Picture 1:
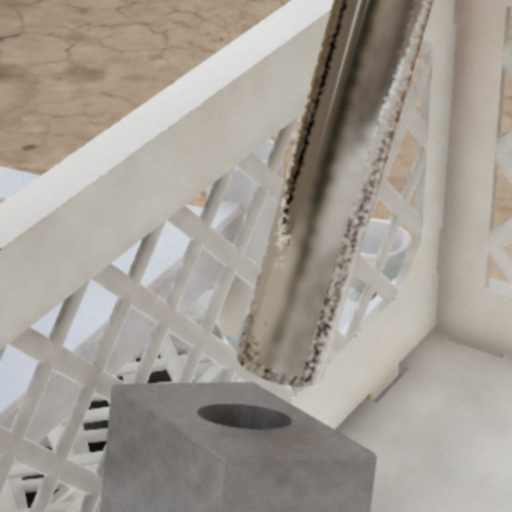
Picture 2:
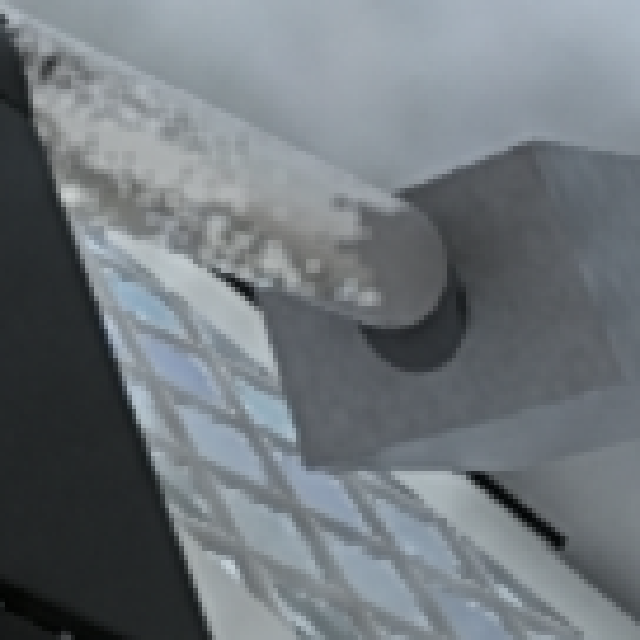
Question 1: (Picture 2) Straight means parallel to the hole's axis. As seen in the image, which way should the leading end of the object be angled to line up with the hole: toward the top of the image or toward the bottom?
top
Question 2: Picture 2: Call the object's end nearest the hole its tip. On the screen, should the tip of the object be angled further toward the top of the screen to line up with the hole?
Yes
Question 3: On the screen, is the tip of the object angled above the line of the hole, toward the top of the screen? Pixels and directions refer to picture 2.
No
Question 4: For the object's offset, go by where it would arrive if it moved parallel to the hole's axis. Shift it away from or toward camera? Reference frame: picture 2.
Away
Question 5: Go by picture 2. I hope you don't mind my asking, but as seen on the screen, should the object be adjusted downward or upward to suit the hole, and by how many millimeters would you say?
Downward, 4.7 mm
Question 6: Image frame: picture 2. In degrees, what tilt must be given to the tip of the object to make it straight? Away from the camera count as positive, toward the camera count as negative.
-12°
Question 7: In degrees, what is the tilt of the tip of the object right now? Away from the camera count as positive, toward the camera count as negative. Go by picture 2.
+12°
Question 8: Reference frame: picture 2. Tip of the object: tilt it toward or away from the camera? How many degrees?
Toward, 12°
